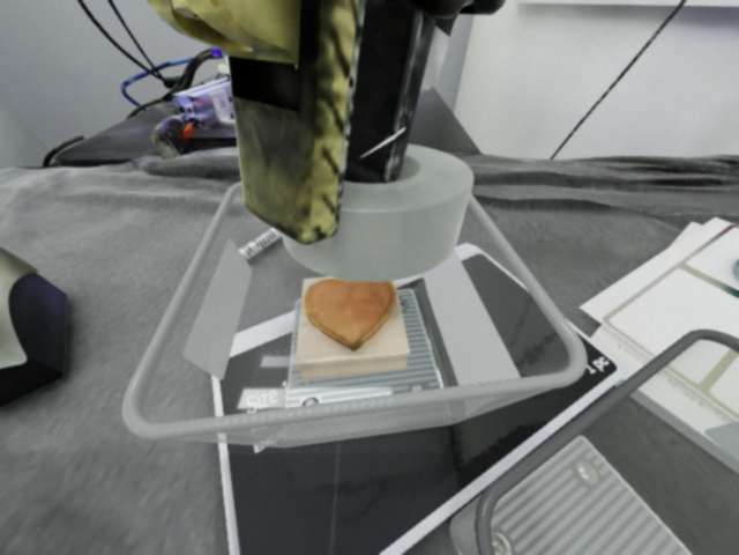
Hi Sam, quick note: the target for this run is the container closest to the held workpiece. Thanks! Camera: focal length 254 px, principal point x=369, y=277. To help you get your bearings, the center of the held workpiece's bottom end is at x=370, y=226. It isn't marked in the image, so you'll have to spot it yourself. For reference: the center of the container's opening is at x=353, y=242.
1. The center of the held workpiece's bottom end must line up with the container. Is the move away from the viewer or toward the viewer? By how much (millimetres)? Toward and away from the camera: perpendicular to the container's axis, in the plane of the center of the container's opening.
3.0 mm toward
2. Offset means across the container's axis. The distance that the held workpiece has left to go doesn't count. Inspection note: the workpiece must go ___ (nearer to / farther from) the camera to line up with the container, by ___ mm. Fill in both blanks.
Nearer to, 3.0 mm
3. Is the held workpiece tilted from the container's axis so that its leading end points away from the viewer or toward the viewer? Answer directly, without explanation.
Toward
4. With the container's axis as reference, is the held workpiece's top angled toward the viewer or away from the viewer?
Away
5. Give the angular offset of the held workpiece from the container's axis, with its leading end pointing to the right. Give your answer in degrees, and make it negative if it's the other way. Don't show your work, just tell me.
-1
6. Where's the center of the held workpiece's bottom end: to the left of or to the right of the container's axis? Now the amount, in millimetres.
5.5 mm right
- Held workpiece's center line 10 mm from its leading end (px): x=370, y=196
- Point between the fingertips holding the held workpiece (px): x=324, y=208
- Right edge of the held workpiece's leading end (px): x=453, y=225
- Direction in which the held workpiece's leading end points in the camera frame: [-0.01, 0.76, 0.65]
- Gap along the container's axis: 3.8 mm
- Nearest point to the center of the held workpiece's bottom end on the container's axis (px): x=352, y=232
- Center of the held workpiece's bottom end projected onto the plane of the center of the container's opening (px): x=370, y=236
